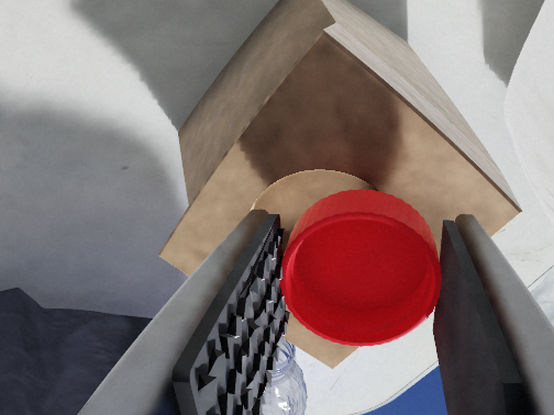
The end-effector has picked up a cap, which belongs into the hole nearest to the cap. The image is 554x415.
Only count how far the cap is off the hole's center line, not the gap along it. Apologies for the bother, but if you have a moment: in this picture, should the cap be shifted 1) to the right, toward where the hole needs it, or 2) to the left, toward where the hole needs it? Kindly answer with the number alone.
2
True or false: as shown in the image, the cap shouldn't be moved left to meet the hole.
False
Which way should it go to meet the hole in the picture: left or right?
Left
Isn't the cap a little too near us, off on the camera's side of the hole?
Yes
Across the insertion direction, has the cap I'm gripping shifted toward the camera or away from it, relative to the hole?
It has shifted toward the camera.
